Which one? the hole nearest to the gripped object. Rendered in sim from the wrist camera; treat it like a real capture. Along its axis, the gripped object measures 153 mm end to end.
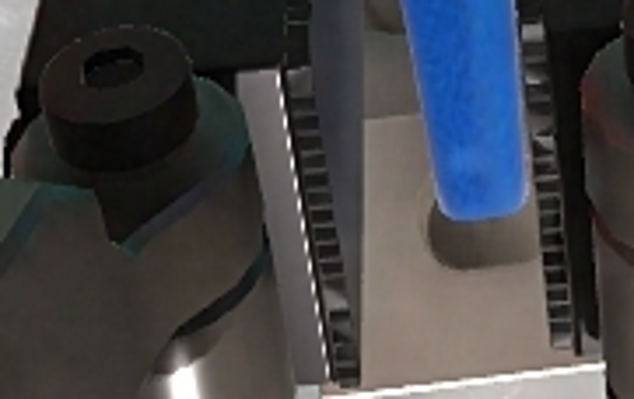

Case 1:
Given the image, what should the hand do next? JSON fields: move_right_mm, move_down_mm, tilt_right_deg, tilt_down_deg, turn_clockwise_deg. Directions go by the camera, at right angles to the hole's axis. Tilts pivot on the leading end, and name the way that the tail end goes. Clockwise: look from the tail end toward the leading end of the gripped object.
{"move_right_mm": 0.2, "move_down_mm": -0.7, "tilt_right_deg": 3, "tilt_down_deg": 26, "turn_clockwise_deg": 0}
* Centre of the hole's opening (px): [488, 211]
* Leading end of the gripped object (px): [483, 201]
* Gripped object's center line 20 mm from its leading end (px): [468, 86]
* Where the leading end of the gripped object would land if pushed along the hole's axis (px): [486, 218]
